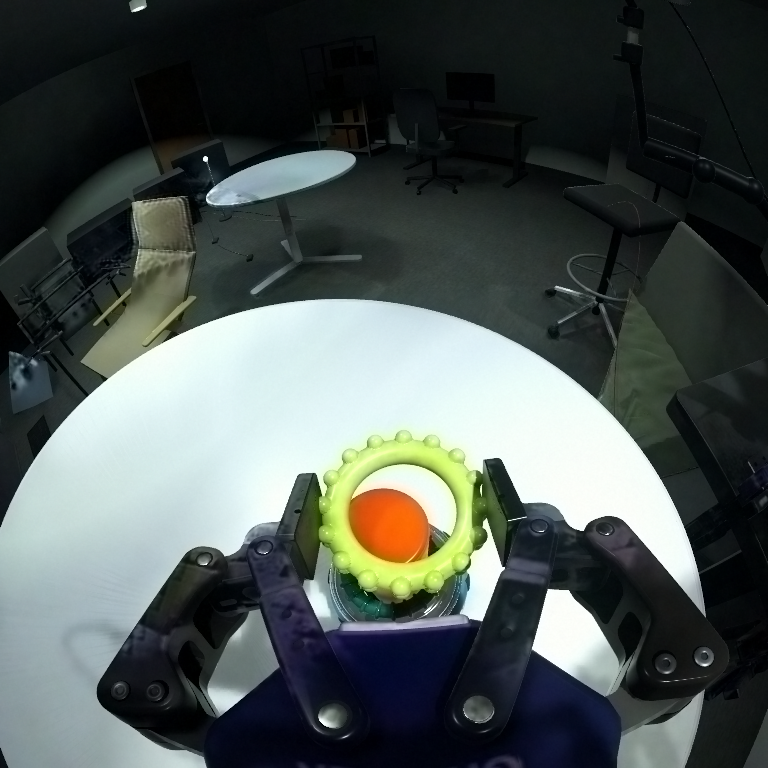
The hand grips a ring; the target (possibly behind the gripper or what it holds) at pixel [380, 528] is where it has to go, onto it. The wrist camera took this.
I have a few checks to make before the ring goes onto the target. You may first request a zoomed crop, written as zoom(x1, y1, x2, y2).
zoom(290, 410, 540, 660)
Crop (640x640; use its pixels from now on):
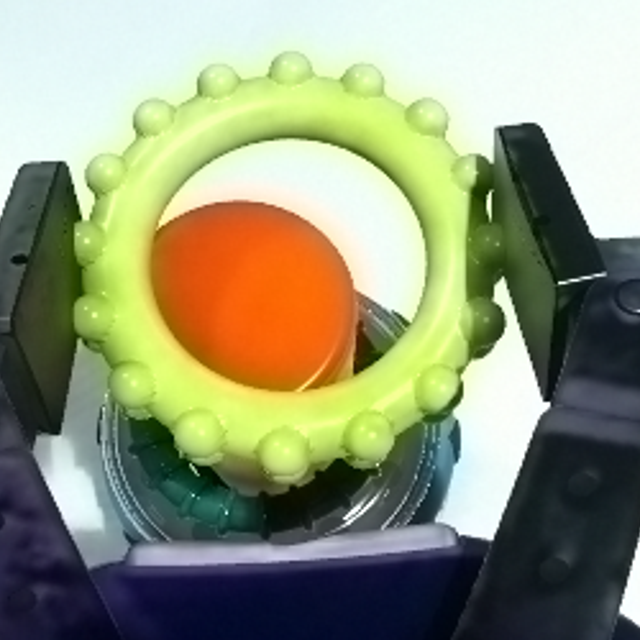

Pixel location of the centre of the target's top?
(232,303)

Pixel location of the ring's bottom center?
(289,273)

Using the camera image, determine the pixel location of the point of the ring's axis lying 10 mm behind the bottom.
(287,254)

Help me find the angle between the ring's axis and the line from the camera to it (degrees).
17

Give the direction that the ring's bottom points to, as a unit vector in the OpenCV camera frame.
[0.08, 0.60, 0.80]

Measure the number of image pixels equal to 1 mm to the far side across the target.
5.7

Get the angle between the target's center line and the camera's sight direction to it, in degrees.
20

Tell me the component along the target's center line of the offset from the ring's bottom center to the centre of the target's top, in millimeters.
5.6

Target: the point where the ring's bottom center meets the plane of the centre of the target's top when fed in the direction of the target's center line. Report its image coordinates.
(291,285)

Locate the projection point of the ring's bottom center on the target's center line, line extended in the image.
(228,292)

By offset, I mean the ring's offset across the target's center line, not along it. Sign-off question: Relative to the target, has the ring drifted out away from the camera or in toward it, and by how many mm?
Out away from the camera, 0.8 mm

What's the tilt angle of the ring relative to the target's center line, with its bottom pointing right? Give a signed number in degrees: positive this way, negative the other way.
0

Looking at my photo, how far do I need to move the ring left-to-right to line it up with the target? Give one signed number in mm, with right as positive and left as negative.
-10.0 mm

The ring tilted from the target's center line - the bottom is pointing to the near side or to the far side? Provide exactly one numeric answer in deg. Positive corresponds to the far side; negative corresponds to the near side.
4

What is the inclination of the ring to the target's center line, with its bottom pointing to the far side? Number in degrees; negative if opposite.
4
